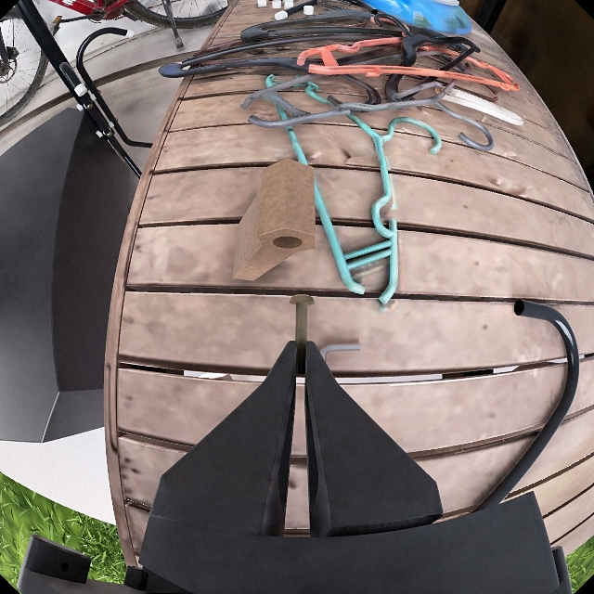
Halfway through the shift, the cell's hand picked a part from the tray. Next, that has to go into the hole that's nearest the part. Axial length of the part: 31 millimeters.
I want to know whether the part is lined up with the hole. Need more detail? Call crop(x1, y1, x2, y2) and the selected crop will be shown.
crop(210, 200, 420, 410)
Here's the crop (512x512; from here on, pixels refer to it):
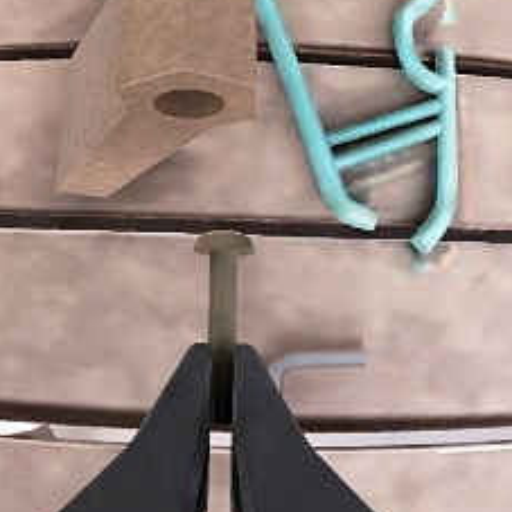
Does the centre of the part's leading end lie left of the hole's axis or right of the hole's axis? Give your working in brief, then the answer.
Leading end at [224, 233], hole at [188, 104]
Gap along the axis ≈ 21.6 mm
Pushed straight in, it lands at [224, 112]
Its miss has a component of 36.1 px right
Scale that way ≈ 5.82 px/mm
Offset = 36.1 / 5.82 = 6.2 mm
Answer: Right
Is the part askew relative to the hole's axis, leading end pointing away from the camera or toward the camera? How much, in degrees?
Toward, 1°
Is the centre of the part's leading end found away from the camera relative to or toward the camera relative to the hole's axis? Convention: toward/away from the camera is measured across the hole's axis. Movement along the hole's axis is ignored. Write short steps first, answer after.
Leading end at [224, 233], hole at [188, 104]
Gap along the axis ≈ 21.6 mm
Pushed straight in, it lands at [224, 112]
Its miss has a component of 7.3 px away from the camera
Scale that way ≈ 2.34 px/mm
Offset = 7.3 / 2.34 = 3.1 mm
Answer: Away
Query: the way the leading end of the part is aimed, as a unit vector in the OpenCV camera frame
[0.02, -0.98, 0.21]
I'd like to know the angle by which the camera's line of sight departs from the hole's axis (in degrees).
66°
